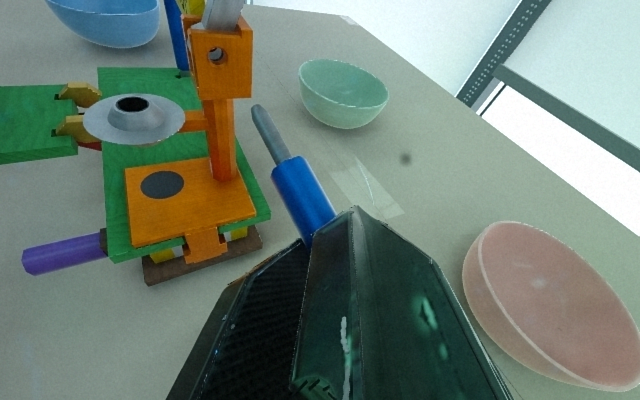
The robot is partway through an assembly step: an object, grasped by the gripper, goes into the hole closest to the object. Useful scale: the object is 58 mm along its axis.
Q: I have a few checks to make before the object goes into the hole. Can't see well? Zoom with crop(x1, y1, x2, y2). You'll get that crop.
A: crop(140, 0, 350, 210)
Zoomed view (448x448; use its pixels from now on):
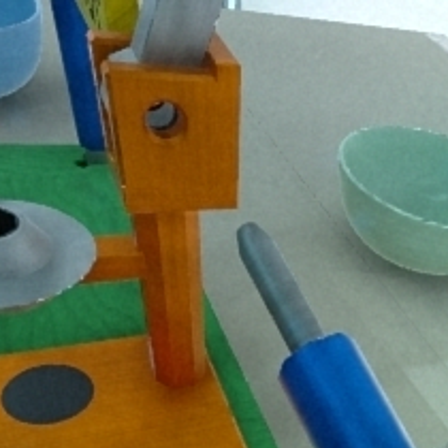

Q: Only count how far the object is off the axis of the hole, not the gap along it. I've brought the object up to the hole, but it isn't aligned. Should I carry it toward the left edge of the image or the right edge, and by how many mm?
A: The left edge, 4 mm

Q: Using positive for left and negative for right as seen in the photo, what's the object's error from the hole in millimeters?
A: -4 mm

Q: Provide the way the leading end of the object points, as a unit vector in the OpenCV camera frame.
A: [-0.47, -0.86, 0.20]

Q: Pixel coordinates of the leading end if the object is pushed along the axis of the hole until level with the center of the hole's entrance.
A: (187, 124)

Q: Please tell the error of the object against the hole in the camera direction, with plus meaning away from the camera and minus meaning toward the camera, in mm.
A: +2 mm

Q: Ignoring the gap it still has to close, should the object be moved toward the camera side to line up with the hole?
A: Yes

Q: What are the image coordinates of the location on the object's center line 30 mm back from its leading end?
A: (332, 388)

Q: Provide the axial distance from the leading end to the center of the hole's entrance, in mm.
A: 34 mm

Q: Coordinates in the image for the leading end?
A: (246, 229)

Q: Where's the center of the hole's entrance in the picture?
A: (165, 122)

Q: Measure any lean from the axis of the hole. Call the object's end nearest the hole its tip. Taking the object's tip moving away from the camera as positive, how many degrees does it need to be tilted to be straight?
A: 16°
